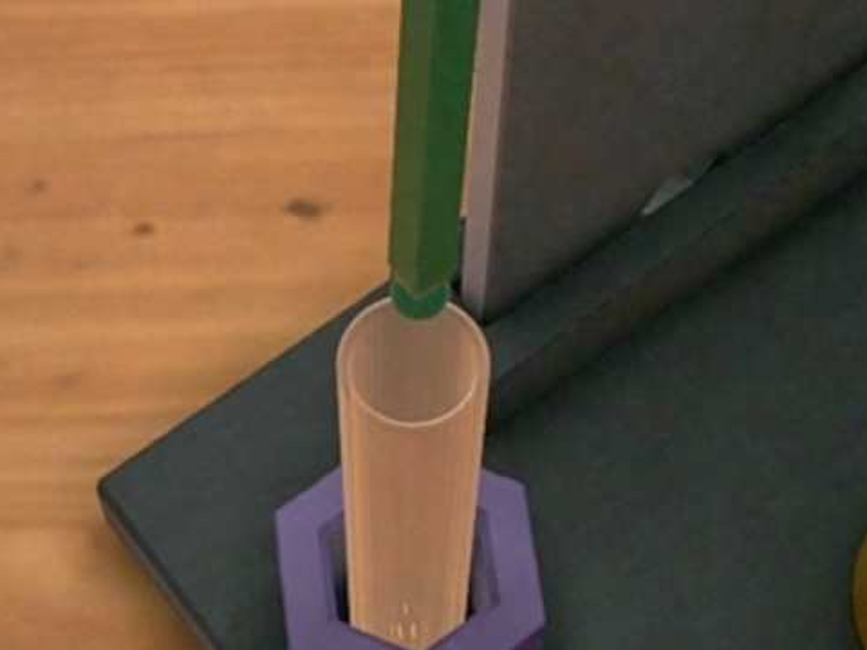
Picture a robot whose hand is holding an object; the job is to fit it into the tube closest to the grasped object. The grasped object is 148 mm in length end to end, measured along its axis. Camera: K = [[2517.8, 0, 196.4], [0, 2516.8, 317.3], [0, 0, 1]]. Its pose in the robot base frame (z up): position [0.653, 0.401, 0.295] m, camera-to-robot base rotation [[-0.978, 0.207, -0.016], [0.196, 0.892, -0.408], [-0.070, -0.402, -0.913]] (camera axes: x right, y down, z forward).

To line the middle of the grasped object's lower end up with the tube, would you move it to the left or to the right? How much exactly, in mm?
left, 0.3 mm
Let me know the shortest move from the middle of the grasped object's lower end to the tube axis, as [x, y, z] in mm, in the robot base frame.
[0.2, -0.5, 0.0]
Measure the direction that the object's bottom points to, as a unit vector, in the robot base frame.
[0.07, 0.16, -0.98]
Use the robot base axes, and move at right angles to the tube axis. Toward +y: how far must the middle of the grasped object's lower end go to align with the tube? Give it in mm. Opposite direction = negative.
-0.5
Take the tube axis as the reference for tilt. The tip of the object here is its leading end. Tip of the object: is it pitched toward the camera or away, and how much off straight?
Toward, 10°
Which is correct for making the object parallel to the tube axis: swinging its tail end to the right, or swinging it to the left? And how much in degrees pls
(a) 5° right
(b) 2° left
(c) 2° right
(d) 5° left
b
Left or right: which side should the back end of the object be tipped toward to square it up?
Left
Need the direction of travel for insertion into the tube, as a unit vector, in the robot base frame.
[0.00, 0.00, -1.00]
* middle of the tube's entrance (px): (413,362)
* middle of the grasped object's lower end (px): (418,308)
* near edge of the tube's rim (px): (411,422)
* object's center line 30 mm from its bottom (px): (436,63)
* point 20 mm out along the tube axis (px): (415,259)
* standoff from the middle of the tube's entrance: 11.9 mm
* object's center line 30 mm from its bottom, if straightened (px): (423,128)
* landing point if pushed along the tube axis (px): (417,366)
